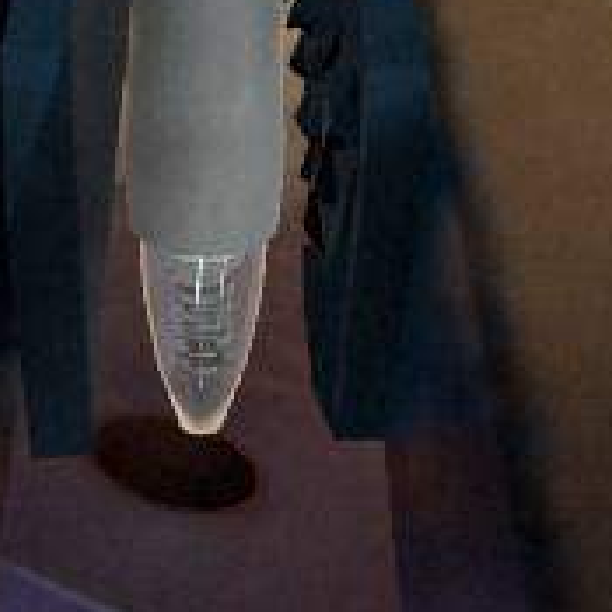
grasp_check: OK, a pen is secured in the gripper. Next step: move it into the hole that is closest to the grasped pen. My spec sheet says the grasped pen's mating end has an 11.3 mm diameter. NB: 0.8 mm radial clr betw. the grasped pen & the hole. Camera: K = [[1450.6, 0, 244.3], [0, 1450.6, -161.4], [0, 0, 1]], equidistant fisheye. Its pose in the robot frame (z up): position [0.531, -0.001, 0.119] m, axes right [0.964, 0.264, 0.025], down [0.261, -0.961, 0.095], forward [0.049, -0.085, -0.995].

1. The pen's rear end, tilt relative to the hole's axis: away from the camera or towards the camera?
Towards
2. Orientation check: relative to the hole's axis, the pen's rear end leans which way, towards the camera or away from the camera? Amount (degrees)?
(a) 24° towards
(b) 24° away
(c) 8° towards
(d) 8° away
c
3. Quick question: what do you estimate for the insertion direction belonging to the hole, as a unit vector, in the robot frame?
[0.00, -1.00, 0.00]
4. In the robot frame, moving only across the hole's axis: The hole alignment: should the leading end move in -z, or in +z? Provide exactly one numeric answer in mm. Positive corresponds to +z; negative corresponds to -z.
4
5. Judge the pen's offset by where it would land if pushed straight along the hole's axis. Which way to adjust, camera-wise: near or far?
Near.
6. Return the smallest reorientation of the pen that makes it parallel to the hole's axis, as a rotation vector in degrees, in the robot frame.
[-6, 0, -14]
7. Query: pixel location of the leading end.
(201, 422)
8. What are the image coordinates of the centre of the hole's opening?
(174, 461)
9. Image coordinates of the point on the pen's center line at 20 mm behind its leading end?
(203, 194)
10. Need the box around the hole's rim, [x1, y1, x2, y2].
[89, 417, 257, 509]
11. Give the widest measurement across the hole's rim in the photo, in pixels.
173
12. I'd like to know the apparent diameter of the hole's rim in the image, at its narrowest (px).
82
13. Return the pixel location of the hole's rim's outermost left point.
(91, 436)
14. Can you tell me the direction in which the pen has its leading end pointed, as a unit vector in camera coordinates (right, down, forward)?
[-0.02, 0.98, 0.20]
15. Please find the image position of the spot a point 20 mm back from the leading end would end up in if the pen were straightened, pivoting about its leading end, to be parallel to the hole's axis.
(271, 191)
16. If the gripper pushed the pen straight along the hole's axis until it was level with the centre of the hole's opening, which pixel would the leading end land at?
(195, 441)
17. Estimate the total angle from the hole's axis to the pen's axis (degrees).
16
